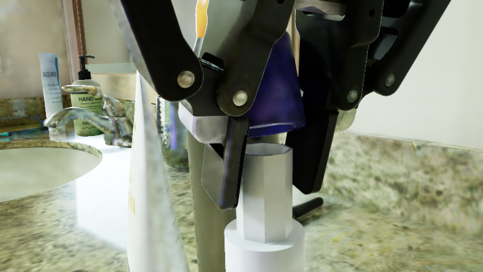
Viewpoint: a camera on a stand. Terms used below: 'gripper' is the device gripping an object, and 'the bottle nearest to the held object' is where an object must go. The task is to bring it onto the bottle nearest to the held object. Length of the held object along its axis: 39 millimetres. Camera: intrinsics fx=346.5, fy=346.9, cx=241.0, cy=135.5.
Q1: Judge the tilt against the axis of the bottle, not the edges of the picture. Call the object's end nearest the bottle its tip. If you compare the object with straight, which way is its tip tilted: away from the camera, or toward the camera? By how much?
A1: Toward the camera, 18.8 degrees

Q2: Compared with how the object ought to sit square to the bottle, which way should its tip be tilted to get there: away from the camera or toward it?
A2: Away from the camera

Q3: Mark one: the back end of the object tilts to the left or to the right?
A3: left

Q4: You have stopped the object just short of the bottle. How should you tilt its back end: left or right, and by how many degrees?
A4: Right, 7.2°
